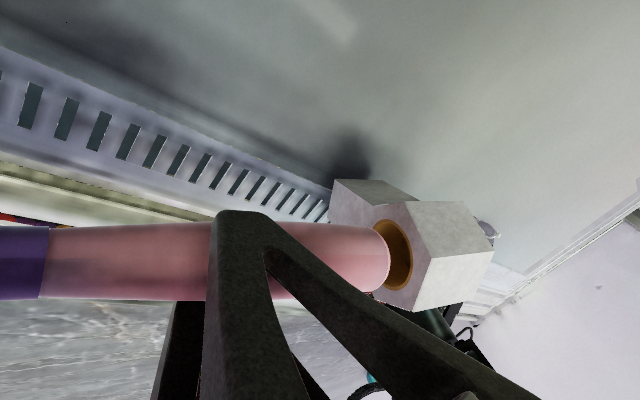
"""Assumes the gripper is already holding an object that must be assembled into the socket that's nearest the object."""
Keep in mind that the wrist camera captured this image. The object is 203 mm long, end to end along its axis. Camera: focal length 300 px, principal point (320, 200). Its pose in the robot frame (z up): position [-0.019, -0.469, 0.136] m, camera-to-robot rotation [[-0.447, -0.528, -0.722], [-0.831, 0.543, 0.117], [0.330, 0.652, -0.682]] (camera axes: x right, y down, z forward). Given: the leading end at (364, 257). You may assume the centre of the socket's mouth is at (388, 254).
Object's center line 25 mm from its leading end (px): (326, 260)
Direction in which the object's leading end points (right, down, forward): [0.69, 0.08, 0.72]
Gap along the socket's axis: 13 mm
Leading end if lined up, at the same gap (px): (364, 256)
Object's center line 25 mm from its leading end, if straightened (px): (312, 262)
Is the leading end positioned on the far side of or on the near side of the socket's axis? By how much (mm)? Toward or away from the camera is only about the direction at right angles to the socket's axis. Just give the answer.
1 mm to the near side
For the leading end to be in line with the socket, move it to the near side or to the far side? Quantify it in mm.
1 mm to the far side
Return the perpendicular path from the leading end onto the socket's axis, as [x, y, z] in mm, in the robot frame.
[-0.2, 0.2, -0.6]
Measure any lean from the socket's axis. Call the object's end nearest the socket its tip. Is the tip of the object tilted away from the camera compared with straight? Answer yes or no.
yes
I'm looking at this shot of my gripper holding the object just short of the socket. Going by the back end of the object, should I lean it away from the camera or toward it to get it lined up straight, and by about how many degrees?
Away from the camera, 21°
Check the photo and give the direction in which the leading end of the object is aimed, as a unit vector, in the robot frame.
[-0.87, -0.45, -0.21]
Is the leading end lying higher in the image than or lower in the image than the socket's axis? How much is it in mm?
0 mm
